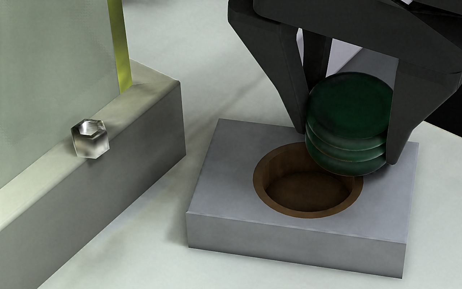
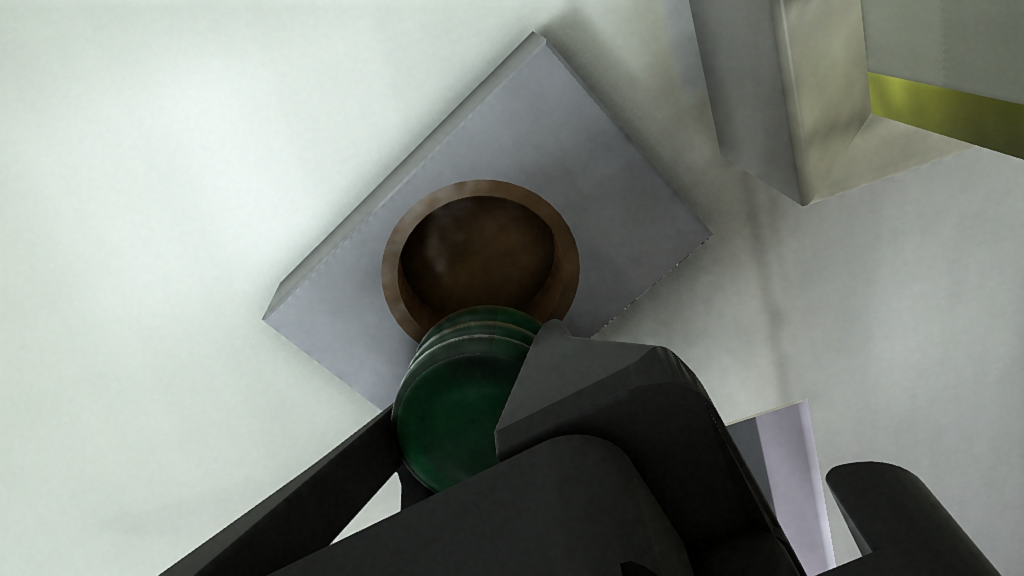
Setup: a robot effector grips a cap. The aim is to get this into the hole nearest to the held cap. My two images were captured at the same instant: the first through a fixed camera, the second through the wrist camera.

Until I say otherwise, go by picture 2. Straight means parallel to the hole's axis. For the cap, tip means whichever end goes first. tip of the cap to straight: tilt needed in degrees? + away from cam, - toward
-6°
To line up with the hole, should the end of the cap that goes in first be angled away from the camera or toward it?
toward
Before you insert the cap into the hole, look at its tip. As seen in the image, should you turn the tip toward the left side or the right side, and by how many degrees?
The left side, 8 degrees
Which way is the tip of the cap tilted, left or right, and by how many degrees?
Right, 8 degrees
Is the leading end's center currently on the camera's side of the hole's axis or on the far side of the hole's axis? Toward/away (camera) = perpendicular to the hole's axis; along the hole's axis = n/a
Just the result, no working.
Far side
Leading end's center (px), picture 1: (349, 141)
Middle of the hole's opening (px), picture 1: (307, 178)
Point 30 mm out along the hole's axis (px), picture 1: (309, 119)
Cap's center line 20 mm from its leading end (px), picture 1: (353, 108)
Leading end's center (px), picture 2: (491, 377)
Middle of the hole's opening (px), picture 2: (482, 276)
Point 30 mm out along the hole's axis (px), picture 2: (493, 344)
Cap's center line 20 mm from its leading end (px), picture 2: (483, 425)
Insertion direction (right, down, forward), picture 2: [-0.11, -0.42, 0.90]
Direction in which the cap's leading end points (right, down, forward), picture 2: [0.05, -0.34, 0.94]
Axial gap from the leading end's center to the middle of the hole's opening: 7.0 mm
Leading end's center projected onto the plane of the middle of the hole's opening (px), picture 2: (488, 360)
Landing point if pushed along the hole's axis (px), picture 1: (348, 154)
